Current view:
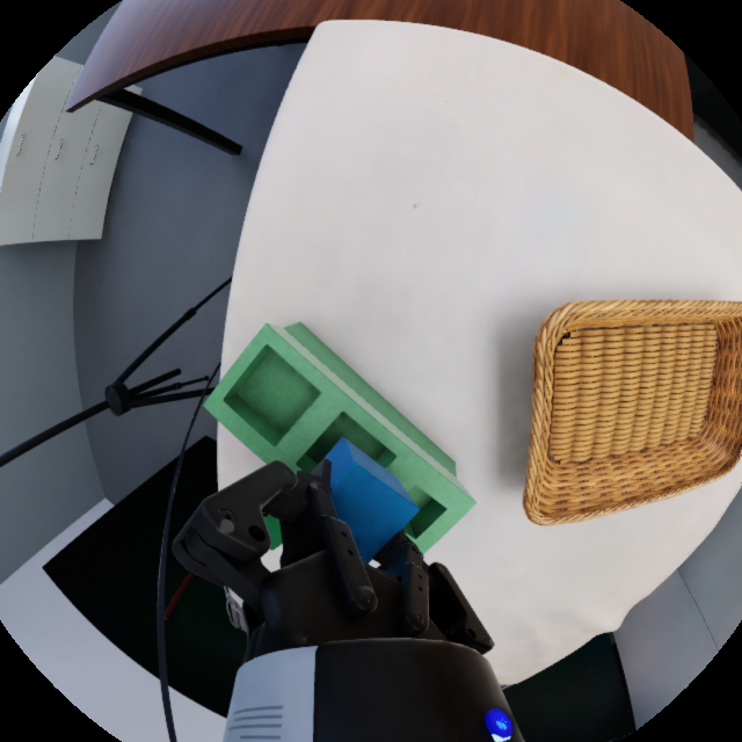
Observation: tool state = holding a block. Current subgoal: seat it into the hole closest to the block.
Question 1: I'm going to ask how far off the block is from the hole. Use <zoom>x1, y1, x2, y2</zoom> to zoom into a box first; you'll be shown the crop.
<zoom>220, 410, 410, 600</zoom>
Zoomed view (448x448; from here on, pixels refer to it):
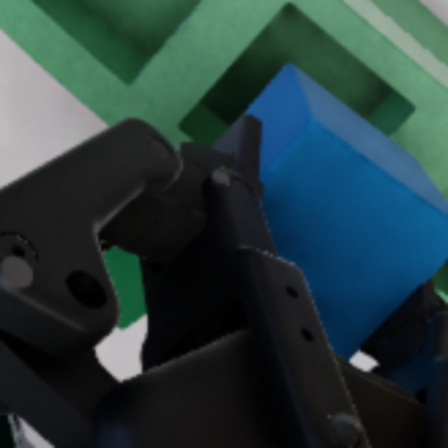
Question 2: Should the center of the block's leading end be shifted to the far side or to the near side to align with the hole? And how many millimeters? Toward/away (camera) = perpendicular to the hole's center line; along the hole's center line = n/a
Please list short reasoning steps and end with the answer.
Leading end at (297, 176), hole at (296, 119)
Gap along the axis ≈ 9.2 mm
Pushed straight in, it lands at (298, 163)
Its miss has a component of 43.9 px to the far side
Scale that way ≈ 3.1 px/mm
Offset = 43.9 / 3.1 = 14.2 mm
Answer: near side, 14.2 mm
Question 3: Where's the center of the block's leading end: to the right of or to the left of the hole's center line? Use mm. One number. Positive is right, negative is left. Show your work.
Leading end at (297, 176), hole at (296, 119)
Gap along the axis ≈ 9.2 mm
Pushed straight in, it lands at (298, 163)
Its miss has a component of 3.2 px right
Scale that way ≈ 3.41 px/mm
Offset = 3.2 / 3.41 = 0.9 mm
Answer: 0.9
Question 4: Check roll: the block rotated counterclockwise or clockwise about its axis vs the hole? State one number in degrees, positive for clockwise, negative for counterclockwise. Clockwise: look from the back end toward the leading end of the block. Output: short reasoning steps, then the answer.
Across its leading end, its midline runs from (243, 236) to (354, 111)
Matched to the hole, that would run from (242, 236) to (355, 111)
So it's rolled about 0°
Answer: 0
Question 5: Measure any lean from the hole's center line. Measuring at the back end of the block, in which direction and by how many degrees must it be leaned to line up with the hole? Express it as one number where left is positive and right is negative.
+7°
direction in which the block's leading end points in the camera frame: [-0.19, -0.05, 0.98]
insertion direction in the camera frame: [-0.06, -0.07, 1.00]
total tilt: 7°
